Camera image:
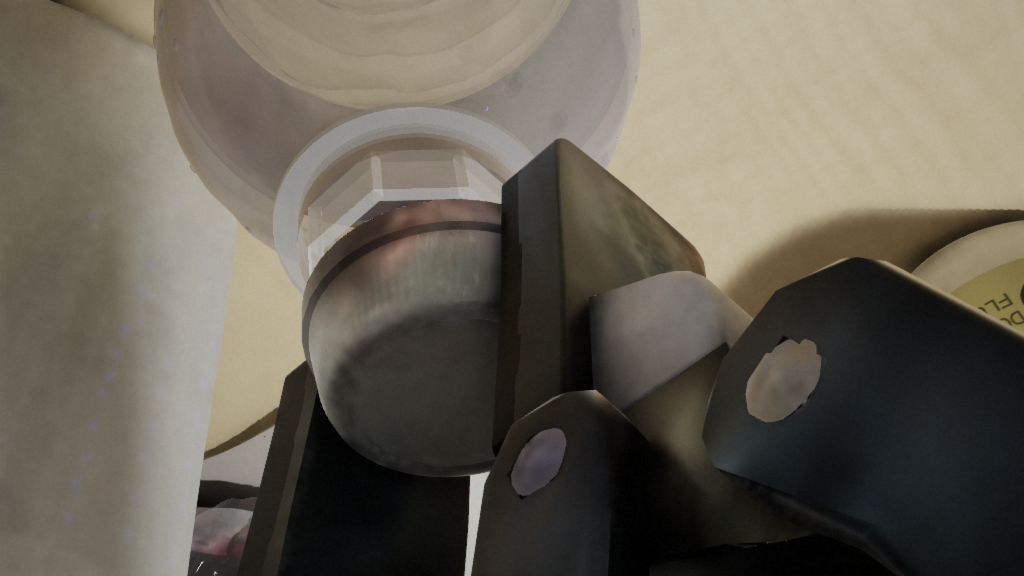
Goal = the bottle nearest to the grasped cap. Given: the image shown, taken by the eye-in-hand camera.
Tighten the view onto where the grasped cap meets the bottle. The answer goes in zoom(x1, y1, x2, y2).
zoom(230, 20, 720, 510)
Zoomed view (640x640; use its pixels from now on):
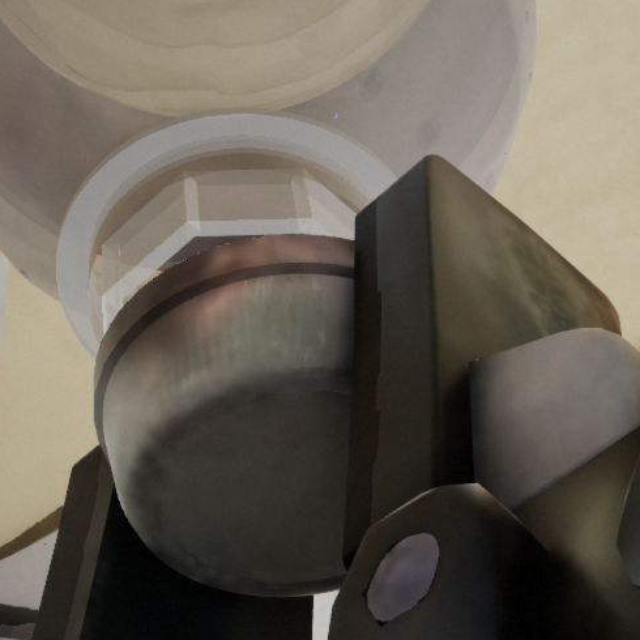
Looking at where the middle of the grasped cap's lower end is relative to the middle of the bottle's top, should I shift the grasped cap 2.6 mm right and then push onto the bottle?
No. That move goes the wrong way. Tilt the grasped cap's back end 5.3° towards the camera, pivoting on its leading end. Shift the grasped cap 2.6 mm left. Then guide it straight on.
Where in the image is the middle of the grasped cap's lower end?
(285, 382)
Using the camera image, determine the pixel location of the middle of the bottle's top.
(248, 340)
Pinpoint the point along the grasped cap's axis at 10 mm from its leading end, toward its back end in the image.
(297, 479)
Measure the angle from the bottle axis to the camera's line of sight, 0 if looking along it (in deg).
38.5°
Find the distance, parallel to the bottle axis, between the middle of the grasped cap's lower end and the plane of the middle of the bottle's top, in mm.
5.5 mm
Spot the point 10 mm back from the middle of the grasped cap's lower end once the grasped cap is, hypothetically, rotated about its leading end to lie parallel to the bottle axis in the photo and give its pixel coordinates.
(296, 470)
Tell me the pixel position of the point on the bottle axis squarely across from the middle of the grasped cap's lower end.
(252, 383)
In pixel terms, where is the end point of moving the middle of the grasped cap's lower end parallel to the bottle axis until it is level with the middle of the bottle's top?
(280, 339)
